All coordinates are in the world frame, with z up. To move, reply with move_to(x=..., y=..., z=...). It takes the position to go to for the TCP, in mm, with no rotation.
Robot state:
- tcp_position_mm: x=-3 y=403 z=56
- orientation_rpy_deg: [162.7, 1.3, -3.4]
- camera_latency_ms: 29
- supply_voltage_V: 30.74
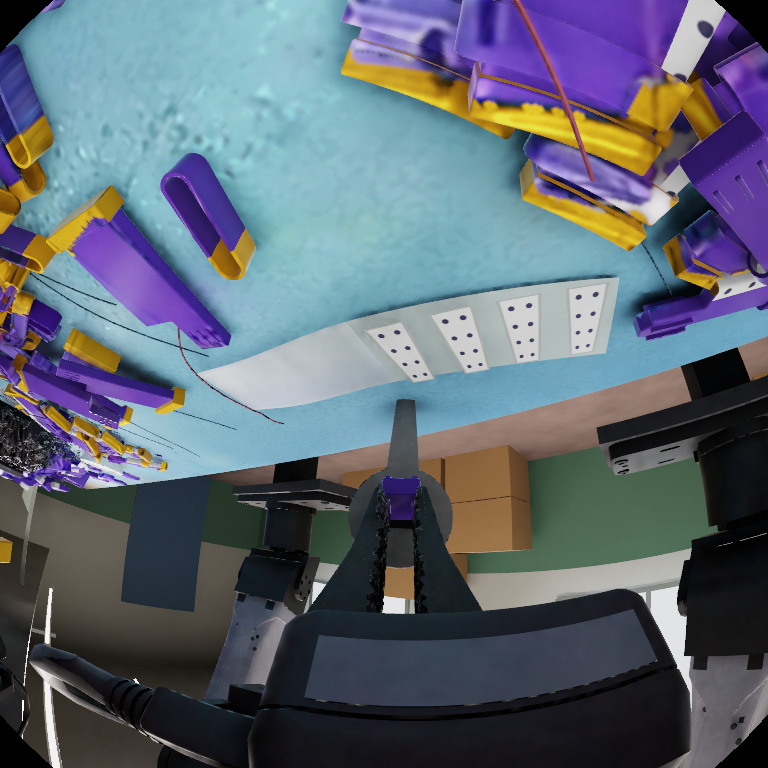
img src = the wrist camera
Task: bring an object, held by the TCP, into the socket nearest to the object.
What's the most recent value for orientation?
[162.7, 1.3, -3.4]
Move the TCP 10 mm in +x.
move_to(x=7, y=403, z=56)
